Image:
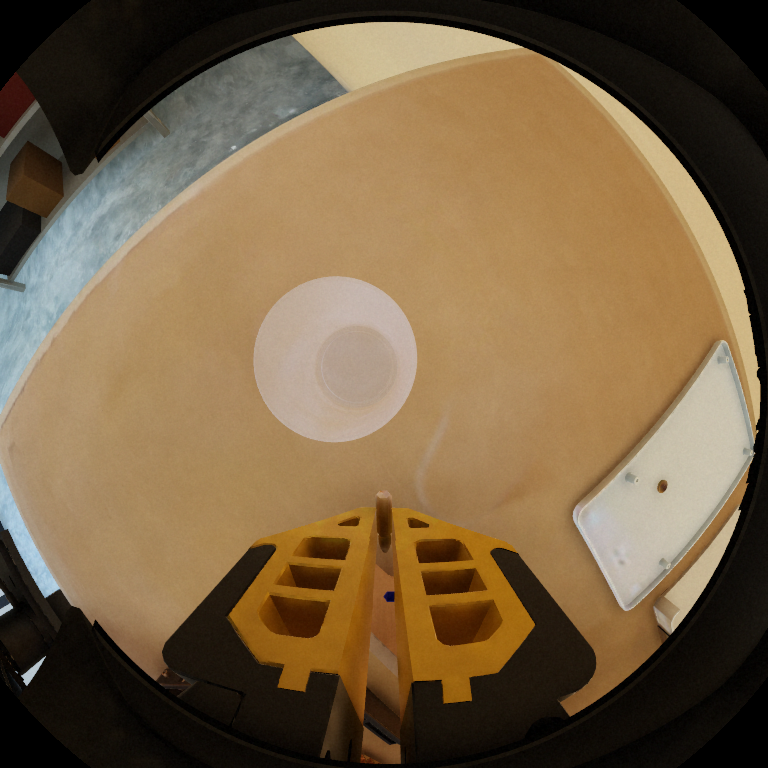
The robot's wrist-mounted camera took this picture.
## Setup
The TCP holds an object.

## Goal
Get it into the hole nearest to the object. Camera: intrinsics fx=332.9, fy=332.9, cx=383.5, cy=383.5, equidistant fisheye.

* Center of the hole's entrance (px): (390,596)
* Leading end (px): (385,551)
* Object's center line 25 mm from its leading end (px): (383,494)
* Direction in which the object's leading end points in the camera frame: [0.02, 0.92, 0.40]
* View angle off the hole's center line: 31.0 degrees
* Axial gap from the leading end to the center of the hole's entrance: 34 mm
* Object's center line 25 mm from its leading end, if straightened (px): (385,493)
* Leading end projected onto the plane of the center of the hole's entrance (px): (385,603)
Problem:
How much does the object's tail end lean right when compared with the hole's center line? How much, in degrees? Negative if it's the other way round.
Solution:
-1.2
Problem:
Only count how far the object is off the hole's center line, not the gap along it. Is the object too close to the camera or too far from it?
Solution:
Too close
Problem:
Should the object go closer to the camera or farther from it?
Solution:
Farther
